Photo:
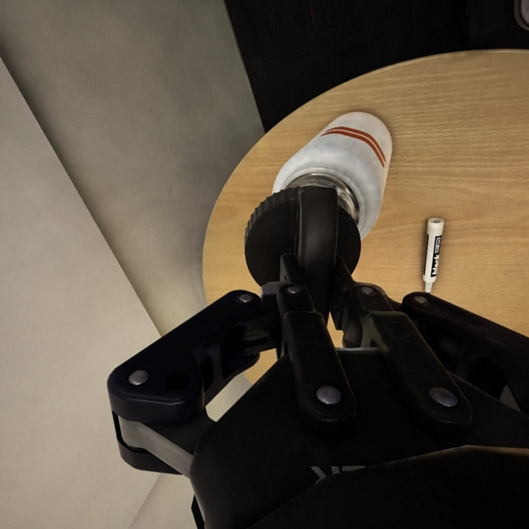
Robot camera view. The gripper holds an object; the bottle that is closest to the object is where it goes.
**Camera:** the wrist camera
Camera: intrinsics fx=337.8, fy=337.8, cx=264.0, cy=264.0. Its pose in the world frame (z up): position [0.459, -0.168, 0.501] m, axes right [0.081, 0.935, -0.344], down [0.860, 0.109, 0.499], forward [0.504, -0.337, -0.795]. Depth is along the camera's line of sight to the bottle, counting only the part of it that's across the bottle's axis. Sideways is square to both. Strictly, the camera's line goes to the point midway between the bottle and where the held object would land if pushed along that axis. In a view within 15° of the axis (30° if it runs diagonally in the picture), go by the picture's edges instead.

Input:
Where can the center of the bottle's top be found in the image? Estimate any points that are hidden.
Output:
(313, 220)
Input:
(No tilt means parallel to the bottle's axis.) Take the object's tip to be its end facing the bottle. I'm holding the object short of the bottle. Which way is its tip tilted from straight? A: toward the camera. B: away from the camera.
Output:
B
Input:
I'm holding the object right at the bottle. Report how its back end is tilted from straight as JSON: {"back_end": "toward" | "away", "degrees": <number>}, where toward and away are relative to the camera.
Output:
{"back_end": "toward", "degrees": 14}
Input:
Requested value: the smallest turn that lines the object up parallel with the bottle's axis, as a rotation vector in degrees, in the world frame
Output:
[22, 4, 0]
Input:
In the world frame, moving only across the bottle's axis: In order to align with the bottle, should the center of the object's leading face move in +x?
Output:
yes
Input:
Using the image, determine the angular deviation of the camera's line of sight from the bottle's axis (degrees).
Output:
27°
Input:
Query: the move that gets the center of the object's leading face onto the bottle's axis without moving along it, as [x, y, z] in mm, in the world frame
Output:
[5.6, -0.8, 0.0]
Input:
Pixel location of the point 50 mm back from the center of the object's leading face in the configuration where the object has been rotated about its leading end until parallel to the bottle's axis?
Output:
(273, 281)
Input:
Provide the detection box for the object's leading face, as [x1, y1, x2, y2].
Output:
[244, 185, 353, 286]
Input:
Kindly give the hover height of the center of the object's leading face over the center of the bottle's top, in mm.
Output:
42.6 mm
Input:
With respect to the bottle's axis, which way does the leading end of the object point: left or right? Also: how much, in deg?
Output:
left, 18°
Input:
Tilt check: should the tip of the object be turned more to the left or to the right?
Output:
right
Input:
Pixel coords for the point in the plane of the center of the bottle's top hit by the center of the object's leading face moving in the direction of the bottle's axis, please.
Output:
(314, 214)
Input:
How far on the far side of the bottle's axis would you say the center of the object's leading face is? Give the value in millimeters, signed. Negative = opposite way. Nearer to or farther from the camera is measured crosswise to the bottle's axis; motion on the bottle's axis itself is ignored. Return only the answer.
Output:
-5.3
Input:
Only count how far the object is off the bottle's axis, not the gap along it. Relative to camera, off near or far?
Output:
Near
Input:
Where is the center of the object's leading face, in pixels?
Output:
(298, 239)
